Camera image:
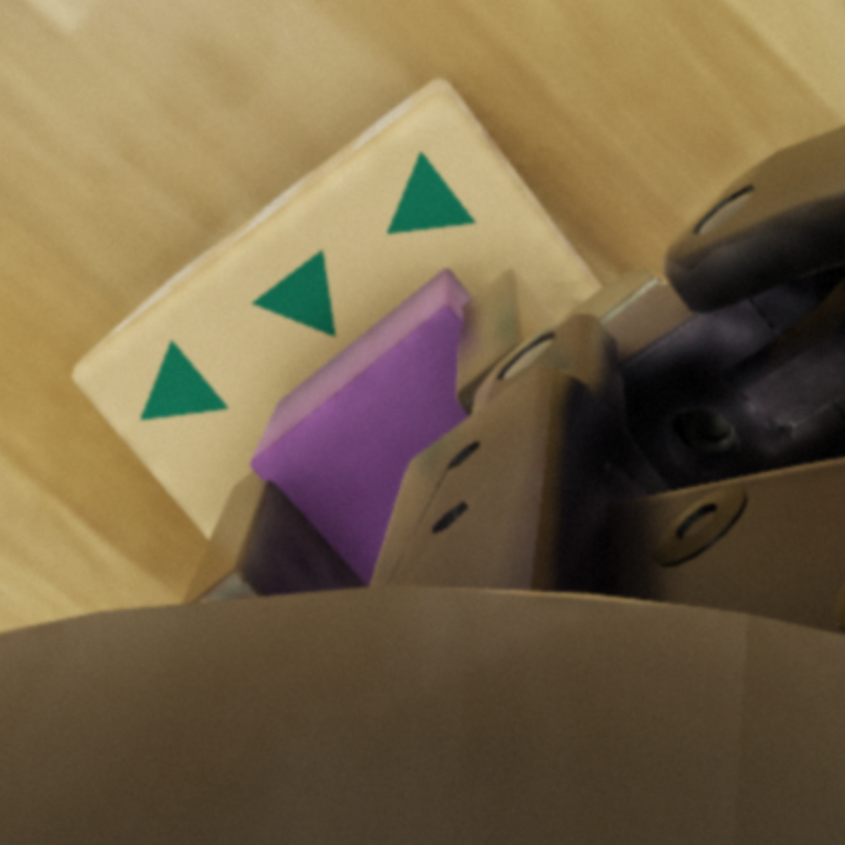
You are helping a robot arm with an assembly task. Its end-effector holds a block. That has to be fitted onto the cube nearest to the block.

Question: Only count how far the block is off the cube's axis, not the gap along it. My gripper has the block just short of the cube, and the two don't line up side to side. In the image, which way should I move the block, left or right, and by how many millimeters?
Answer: Left, 4 mm

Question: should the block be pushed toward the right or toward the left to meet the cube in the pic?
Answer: toward the left

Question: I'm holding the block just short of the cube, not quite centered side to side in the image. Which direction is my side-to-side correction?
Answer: Leftward.

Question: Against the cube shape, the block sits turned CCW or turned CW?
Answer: CCW

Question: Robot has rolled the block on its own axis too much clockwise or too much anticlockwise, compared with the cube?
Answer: anticlockwise
